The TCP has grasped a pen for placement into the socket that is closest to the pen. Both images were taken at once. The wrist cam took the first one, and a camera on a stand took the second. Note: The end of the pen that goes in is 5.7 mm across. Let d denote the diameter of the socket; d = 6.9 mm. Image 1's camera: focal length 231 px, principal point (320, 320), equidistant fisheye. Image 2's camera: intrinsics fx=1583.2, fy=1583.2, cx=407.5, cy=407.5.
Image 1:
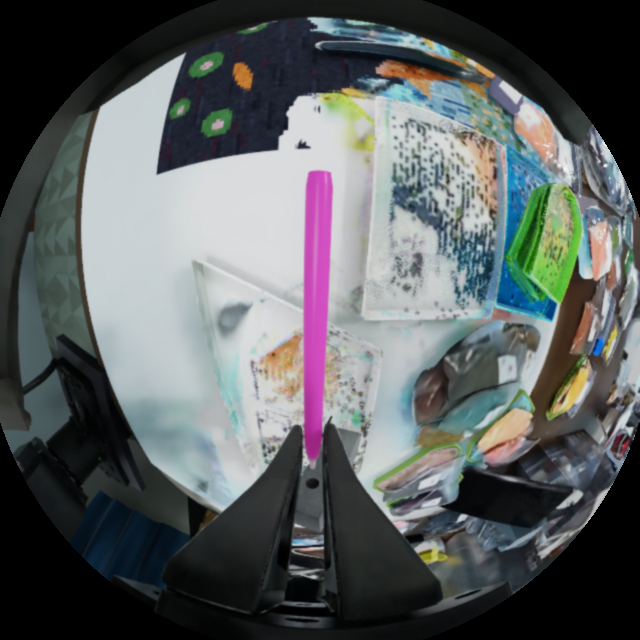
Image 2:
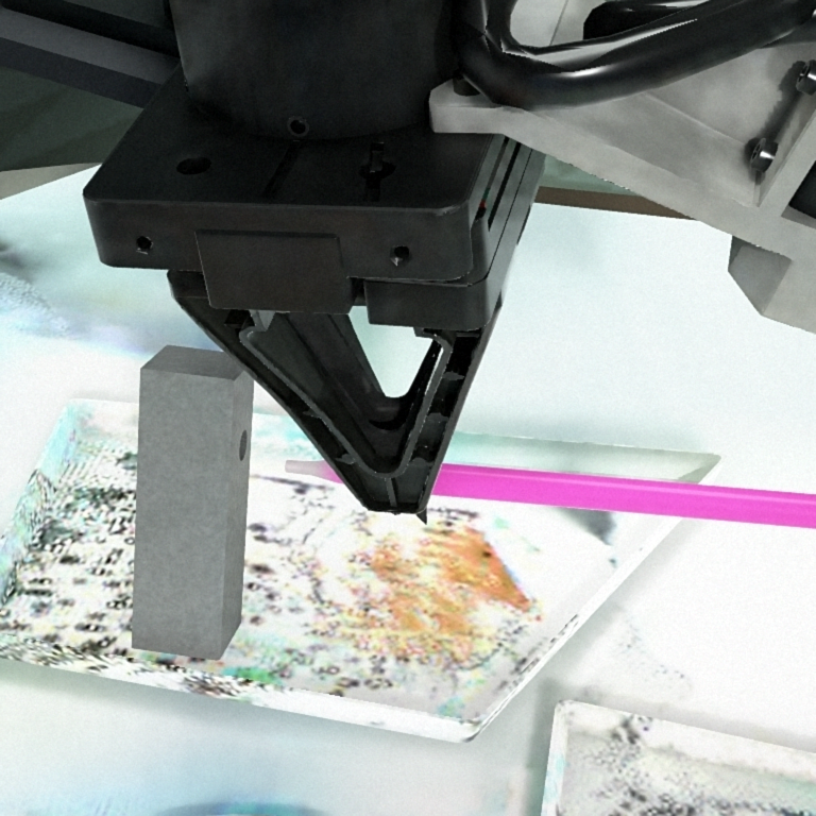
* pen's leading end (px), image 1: (312, 466)
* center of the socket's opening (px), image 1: (312, 483)
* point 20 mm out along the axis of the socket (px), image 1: (310, 461)
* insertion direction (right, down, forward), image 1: [0.02, 0.96, 0.29]
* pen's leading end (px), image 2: (286, 466)
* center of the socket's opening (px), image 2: (243, 445)
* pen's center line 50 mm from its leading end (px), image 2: (509, 485)
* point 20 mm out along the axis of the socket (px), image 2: (332, 456)
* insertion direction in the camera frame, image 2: [-0.99, -0.12, 0.11]
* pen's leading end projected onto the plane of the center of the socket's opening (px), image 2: (243, 460)
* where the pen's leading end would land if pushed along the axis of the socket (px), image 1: (313, 477)

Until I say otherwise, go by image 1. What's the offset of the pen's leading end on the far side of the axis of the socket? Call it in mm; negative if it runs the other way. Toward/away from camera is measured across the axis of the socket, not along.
4

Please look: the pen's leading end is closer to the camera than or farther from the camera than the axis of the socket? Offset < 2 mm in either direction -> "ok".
farther

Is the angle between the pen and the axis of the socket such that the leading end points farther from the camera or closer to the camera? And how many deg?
farther, 6°

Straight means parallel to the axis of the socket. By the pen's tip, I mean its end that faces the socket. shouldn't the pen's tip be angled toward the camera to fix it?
yes

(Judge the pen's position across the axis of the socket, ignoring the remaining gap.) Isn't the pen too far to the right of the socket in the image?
Yes

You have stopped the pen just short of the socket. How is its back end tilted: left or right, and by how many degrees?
Right, 2°

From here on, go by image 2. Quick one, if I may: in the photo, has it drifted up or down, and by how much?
Down, 3 mm

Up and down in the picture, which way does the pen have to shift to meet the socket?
Up
